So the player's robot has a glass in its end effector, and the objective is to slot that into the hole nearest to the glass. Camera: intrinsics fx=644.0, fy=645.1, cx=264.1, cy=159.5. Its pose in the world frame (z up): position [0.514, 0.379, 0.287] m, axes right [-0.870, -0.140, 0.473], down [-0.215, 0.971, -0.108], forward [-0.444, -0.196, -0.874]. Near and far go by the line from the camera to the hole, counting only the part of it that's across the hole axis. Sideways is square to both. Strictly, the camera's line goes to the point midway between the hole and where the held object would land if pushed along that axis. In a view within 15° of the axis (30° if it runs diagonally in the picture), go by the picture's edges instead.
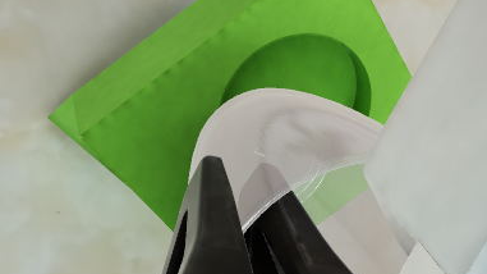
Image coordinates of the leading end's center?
(262, 152)

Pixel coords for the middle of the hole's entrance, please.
(297, 113)

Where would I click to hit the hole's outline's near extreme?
(253, 52)

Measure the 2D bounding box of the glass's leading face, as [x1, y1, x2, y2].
[193, 86, 327, 213]

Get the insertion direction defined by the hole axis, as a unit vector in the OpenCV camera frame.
[-0.31, -0.46, 0.83]

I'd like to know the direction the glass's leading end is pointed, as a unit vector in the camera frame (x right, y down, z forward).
[-0.28, -0.43, 0.86]

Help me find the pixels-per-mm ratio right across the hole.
2.9

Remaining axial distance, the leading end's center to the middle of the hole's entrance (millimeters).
5.4 mm

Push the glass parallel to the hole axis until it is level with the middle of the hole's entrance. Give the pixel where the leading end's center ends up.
(257, 146)

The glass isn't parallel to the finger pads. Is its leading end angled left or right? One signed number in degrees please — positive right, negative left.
-2

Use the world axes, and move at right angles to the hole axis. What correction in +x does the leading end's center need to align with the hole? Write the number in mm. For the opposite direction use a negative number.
-9.1

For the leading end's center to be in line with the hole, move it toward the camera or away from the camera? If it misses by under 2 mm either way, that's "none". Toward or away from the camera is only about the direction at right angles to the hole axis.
none

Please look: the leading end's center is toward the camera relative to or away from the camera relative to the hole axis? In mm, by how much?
away, 0.8 mm

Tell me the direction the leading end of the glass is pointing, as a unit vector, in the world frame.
[-0.05, -0.54, -0.84]

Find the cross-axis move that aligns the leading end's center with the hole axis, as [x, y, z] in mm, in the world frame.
[-9.1, -12.9, 8.9]

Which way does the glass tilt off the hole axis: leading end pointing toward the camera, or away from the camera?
away

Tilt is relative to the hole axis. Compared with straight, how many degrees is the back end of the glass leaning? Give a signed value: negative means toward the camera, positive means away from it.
-3°

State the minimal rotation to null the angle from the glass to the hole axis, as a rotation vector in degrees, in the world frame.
[-2, -2, 2]

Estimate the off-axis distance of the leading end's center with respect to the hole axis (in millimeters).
18.1 mm
